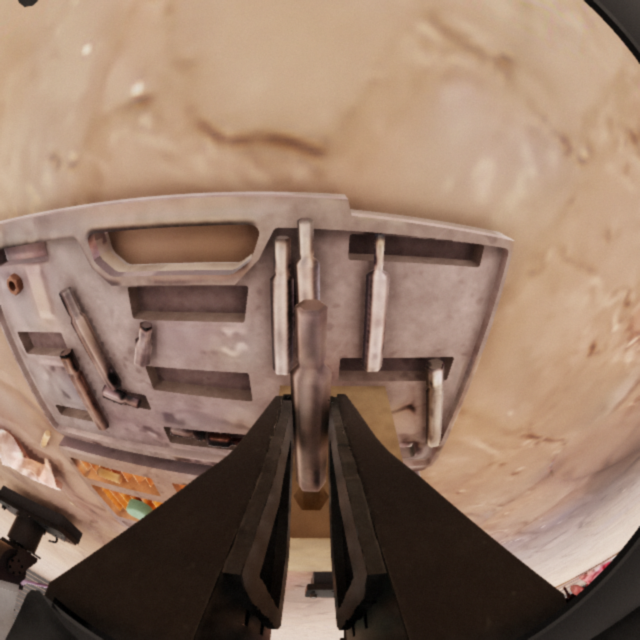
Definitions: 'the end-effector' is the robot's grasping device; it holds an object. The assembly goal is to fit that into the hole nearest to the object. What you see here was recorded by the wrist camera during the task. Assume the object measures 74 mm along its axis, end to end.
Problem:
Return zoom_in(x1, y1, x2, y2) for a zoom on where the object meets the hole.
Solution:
zoom_in(240, 420, 380, 560)
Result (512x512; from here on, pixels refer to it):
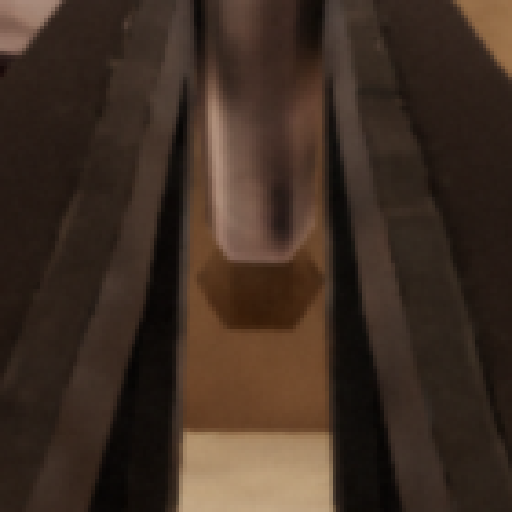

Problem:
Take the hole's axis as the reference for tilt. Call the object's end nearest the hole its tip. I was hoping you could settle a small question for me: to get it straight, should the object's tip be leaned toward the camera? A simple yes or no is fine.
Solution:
No

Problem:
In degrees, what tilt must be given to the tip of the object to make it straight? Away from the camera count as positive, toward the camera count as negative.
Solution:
+1.7°

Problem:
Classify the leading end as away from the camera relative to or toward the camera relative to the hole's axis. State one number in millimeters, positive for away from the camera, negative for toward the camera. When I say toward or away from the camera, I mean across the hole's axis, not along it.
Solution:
-3.4

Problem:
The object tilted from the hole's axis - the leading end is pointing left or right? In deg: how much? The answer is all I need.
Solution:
right, 0.2 deg

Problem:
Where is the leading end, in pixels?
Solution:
x=259, y=226

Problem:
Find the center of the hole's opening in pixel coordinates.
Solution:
x=260, y=279

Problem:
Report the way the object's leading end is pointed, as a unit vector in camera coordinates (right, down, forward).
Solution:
[-0.02, 0.88, 0.48]

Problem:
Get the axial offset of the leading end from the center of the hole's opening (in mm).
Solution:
18.5 mm

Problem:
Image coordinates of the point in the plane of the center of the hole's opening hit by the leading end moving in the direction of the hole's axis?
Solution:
x=259, y=304
